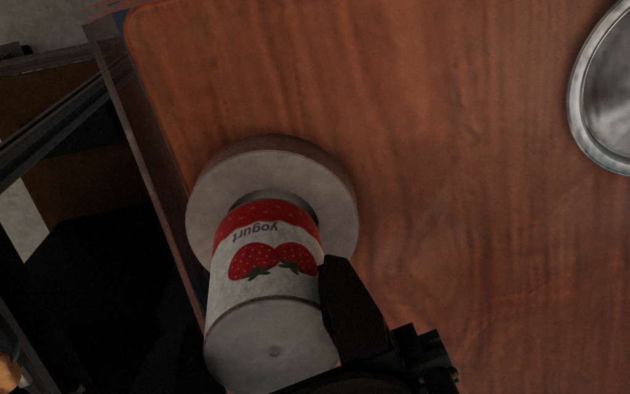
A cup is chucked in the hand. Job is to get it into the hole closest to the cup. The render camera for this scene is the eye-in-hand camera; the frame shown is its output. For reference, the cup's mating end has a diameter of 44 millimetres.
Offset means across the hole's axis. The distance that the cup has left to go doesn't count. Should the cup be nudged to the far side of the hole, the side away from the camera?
Yes
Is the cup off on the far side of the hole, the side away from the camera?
No
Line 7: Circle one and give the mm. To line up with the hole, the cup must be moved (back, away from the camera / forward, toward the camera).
Back, away from the camera, 12.3 mm
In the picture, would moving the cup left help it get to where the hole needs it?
No
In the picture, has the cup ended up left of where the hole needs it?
Yes
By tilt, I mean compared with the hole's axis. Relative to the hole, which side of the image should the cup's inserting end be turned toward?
Right
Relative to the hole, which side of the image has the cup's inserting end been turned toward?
Left
